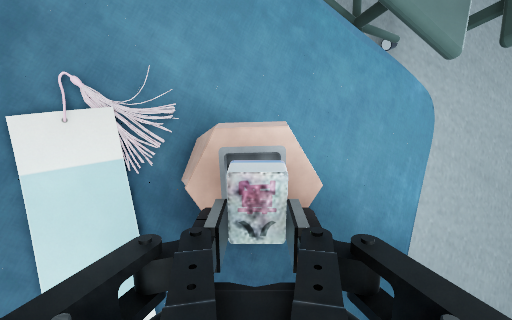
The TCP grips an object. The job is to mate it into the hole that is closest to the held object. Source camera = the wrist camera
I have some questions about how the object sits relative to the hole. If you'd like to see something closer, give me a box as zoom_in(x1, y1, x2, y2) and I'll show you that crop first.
zoom_in(170, 110, 330, 270)
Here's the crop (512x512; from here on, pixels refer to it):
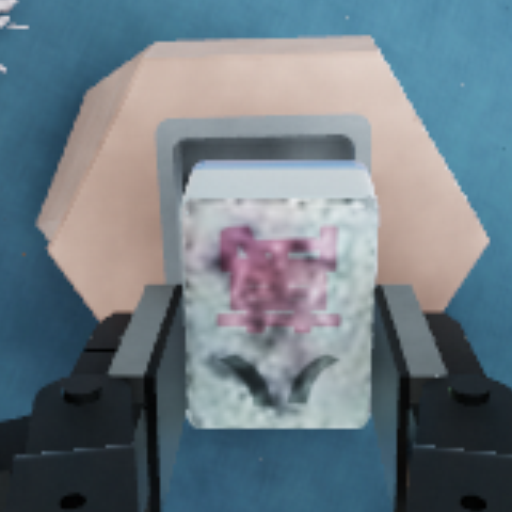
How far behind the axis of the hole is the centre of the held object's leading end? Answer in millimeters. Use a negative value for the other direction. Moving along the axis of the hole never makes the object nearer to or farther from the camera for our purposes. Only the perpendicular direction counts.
-4.7
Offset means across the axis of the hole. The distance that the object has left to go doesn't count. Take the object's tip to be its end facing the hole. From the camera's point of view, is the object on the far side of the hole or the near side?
The near side
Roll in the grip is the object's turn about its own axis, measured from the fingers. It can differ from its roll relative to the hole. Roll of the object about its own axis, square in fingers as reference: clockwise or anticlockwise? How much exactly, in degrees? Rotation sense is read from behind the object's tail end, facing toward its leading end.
Clockwise, 0.4°
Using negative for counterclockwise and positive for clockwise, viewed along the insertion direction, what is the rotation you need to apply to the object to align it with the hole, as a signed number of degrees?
-1.7°
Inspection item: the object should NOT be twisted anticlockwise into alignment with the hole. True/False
False
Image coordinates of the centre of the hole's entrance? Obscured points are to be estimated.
[266, 246]
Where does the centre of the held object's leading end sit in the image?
[279, 268]
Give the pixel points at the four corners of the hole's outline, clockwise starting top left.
[171, 138], [354, 134], [355, 346], [185, 349]
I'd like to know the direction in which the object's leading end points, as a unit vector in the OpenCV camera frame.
[0.01, -0.28, 0.96]
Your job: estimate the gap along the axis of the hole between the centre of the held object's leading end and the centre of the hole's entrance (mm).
22.3 mm
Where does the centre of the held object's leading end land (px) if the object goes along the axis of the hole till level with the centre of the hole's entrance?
[280, 226]
